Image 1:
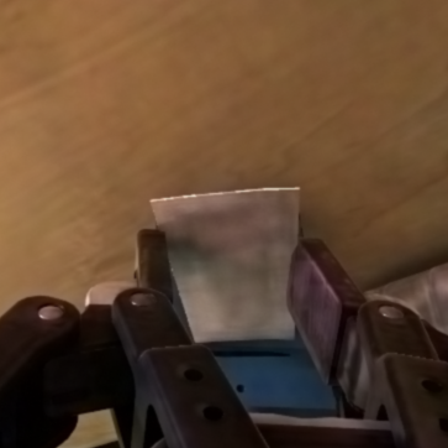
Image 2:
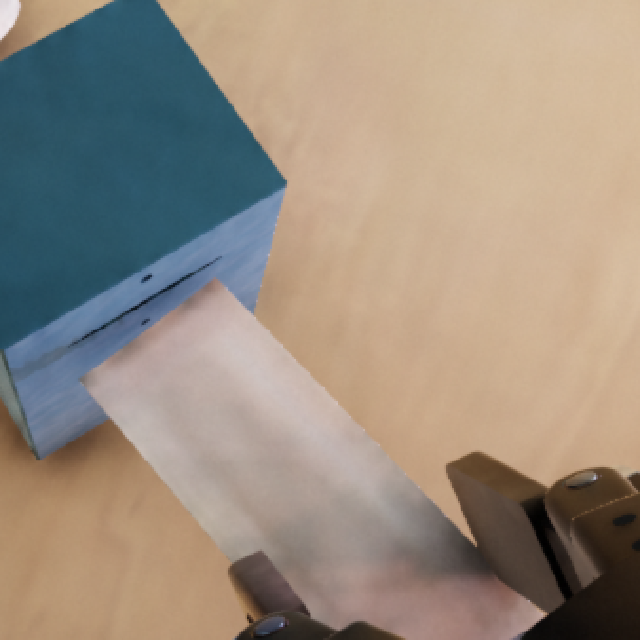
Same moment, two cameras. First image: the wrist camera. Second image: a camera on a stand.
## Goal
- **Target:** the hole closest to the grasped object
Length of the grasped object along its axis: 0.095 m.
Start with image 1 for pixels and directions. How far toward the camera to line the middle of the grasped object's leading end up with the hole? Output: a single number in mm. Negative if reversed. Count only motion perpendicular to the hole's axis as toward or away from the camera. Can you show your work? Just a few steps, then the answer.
Image 1: leading end at (243, 340), hole at (238, 354)
Image 2: leading end at (148, 328), hole at (145, 301)
Let g be the gap along the axis, d the offset away from image 1's camera, and s the offset to the right in image 1
s ≈ 1.6 mm
In image 1 it looks 5.1 mm out along the axis: 0.55 g + 0.84 d - 0.01 s = 5.1
In image 2 it looks 4.9 mm out along the axis: 0.96 g + 0.25 d - 0.08 s = 4.9
Solving: g = 4.4 mm, d = 3.2 mm
Final answer: 3.2

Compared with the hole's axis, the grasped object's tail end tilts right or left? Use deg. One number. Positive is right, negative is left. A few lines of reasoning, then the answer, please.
Leading end at (243, 340)
50 mm back along its center line: (234, 278)
If it were straight, that would be at (250, 247)
The difference has a component of 13.4 px left
At about 3.34 px/mm, that's 13.4 / 3.34 = 4.0 mm
Its tail end leans asin(4.0 / 50) = 5° that way, so its leading end points right
Final answer: -5

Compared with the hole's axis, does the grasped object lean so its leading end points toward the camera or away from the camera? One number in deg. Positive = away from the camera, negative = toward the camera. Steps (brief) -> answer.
If it were straight, the grasped object would be seen about 35° from end-on
It's seen about 21° from end-on
Its tail end leans 35 - 21 = 14° toward the camera, so its leading end points away from the camera
Final answer: 14

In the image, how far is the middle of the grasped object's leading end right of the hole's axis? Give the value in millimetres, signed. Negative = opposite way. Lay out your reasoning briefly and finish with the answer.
Leading end at (243, 340), hole at (238, 354)
Gap along the axis ≈ 4.3 mm
Pushed straight in, it lands at (243, 347)
Its miss has a component of 4.6 px right
Scale that way ≈ 2.78 px/mm
Offset = 4.6 / 2.78 = 1.7 mm
Final answer: 1.7
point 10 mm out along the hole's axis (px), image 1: (239, 338)
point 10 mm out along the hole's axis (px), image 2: (171, 341)
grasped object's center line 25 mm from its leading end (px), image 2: (225, 414)
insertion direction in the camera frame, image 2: [-0.52, -0.78, 0.34]
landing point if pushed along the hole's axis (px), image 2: (137, 311)

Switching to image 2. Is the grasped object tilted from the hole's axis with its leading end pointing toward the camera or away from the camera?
away

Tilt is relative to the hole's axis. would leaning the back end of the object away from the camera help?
yes
